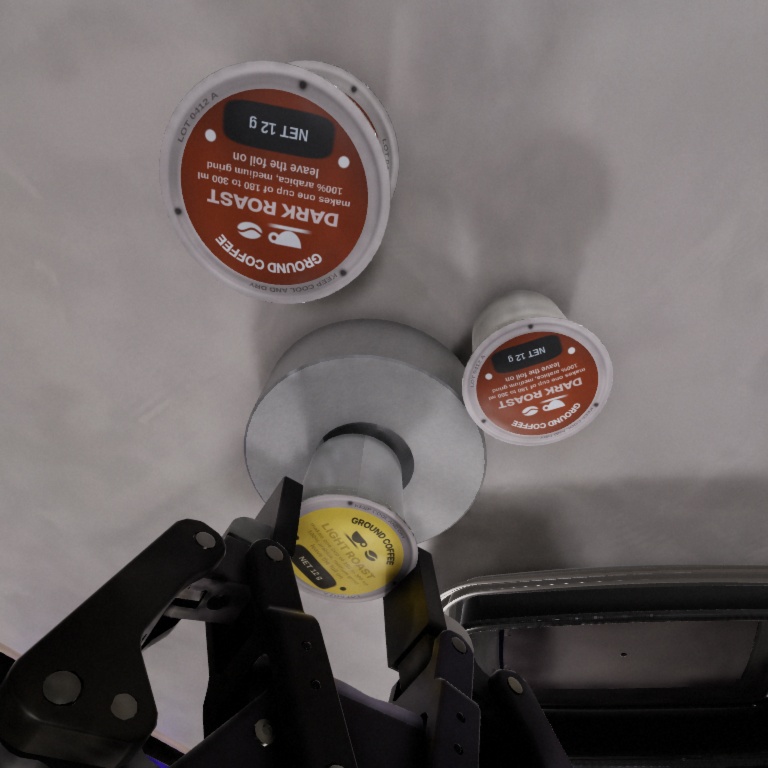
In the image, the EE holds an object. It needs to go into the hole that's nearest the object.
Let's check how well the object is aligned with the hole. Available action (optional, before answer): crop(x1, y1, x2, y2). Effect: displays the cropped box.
crop(230, 410, 460, 640)
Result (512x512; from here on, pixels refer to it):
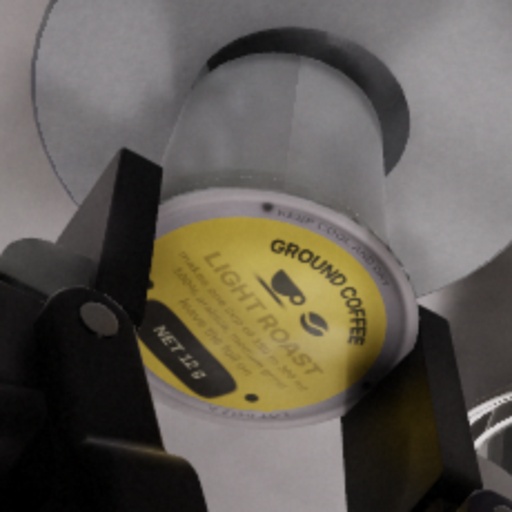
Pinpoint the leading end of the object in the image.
[280, 133]
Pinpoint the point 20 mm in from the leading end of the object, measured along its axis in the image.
[269, 207]
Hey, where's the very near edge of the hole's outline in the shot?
[313, 28]
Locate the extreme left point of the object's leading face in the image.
[180, 117]
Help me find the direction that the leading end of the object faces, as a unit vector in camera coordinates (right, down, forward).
[0.05, -0.50, 0.87]
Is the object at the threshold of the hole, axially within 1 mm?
yes
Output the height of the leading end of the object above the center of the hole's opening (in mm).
0.6
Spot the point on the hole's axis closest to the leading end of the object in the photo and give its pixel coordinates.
[297, 122]
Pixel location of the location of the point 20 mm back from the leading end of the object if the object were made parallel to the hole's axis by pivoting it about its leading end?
[268, 207]
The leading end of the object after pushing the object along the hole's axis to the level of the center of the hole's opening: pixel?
[281, 131]
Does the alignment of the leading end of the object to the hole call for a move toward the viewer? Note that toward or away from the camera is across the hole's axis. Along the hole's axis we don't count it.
yes
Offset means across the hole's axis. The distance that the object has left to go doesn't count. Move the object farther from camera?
No
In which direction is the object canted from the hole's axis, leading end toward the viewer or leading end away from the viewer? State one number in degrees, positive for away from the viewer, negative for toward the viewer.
0
